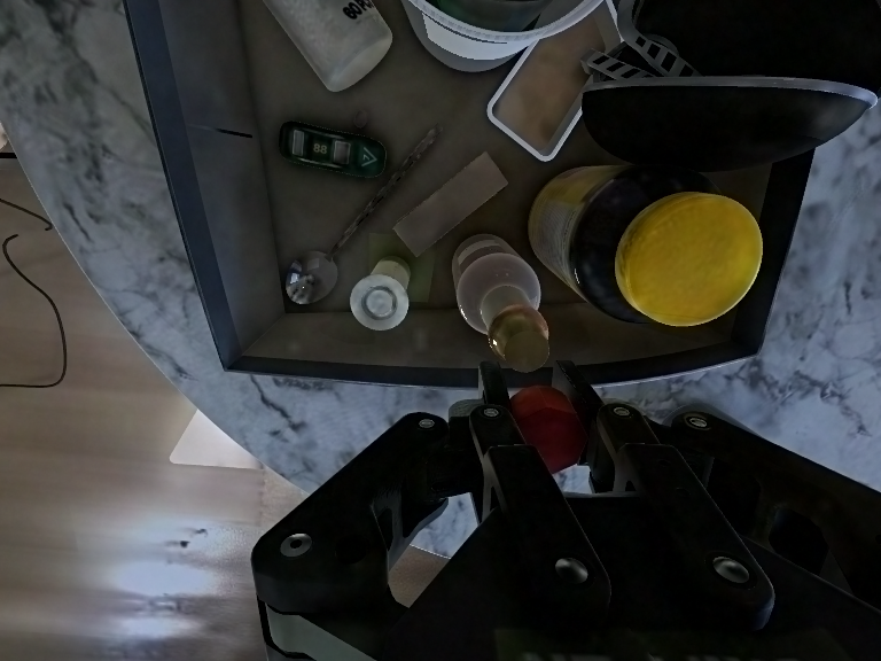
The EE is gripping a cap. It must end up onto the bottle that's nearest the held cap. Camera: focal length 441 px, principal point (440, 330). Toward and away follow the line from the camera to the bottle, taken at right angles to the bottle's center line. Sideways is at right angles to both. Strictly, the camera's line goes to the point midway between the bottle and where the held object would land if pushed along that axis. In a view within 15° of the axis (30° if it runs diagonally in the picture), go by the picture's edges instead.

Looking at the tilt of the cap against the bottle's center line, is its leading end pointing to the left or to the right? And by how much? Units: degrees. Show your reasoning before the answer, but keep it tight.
Leading end at (537, 417)
10 mm back along its center line: (544, 433)
If it were straight, that would be at (544, 434)
The difference has a component of 0.3 px to the right
At about 3.25 px/mm, that's 0.3 / 3.25 = 0.1 mm
Its tail end leans asin(0.1 / 10) = 1° that way, so its leading end points to the left
So: 1° left

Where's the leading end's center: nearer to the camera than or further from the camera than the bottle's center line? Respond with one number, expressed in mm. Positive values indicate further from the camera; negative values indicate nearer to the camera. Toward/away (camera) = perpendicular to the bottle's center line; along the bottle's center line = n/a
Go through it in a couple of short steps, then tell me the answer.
Leading end at (537, 417), bottle at (526, 351)
Gap along the axis ≈ 34.4 mm
Pushed straight on, it lands at (519, 373)
Its miss has a component of 16.7 px further from the camera
Scale that way ≈ 2.26 px/mm
Offset = 16.7 / 2.26 = 7.4 mm
So: 7.4

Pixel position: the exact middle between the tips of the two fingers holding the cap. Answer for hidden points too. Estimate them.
(524, 382)

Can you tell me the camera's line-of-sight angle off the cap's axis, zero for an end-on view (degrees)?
32

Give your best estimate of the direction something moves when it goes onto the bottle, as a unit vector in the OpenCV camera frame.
[-0.01, -0.34, 0.94]

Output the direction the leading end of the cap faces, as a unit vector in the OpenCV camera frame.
[-0.01, -0.32, 0.95]
